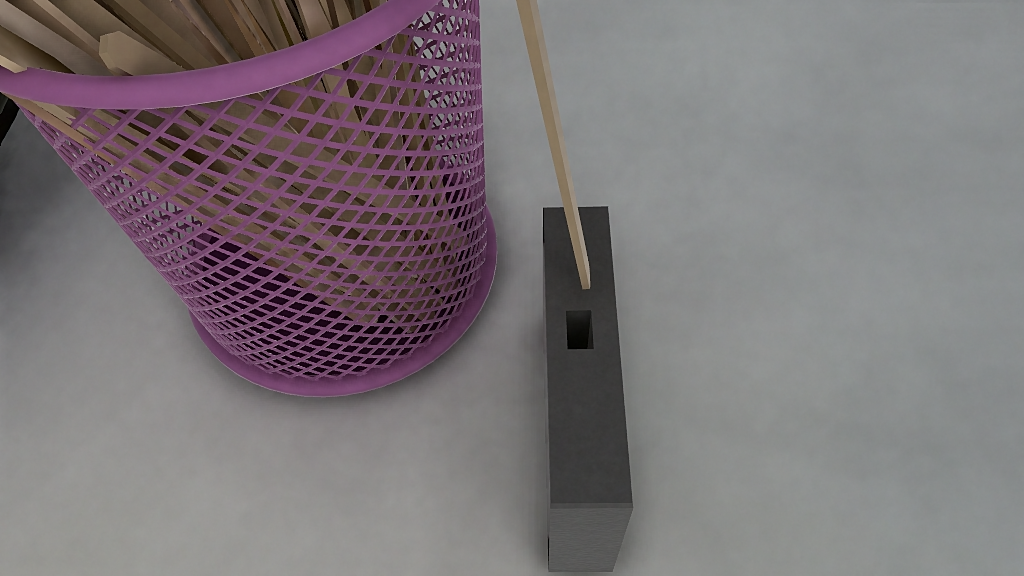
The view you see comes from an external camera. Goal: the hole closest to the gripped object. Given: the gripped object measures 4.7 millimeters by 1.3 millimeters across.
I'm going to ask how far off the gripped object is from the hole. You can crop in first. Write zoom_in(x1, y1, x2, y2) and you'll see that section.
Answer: zoom_in(450, 110, 730, 390)
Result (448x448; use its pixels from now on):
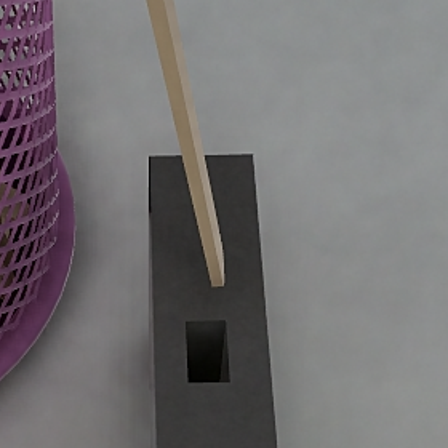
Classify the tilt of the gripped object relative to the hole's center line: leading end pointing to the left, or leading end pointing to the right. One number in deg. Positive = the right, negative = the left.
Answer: 7.0
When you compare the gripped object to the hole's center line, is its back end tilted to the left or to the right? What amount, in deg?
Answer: 7.0° left
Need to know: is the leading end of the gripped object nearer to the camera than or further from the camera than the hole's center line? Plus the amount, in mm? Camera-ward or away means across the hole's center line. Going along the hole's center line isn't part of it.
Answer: 9.5 mm further
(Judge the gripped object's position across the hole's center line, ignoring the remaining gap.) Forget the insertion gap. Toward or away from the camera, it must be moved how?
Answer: Toward the camera
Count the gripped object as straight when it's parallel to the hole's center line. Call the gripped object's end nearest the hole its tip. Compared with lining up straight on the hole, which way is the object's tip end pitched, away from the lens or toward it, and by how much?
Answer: Away from the lens, 10.1°
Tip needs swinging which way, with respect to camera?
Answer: Toward the camera.
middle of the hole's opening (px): (207, 351)
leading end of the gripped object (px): (218, 273)
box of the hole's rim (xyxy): [185, 320, 230, 383]
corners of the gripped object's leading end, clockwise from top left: (212, 254), (223, 254), (224, 291), (213, 292)
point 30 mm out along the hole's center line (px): (220, 189)
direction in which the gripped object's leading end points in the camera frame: [0.17, 0.39, 0.90]
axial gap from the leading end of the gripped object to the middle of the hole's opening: 1.8 mm
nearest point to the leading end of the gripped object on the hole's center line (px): (208, 343)
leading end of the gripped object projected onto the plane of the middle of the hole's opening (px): (217, 281)
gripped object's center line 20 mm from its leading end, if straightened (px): (228, 165)
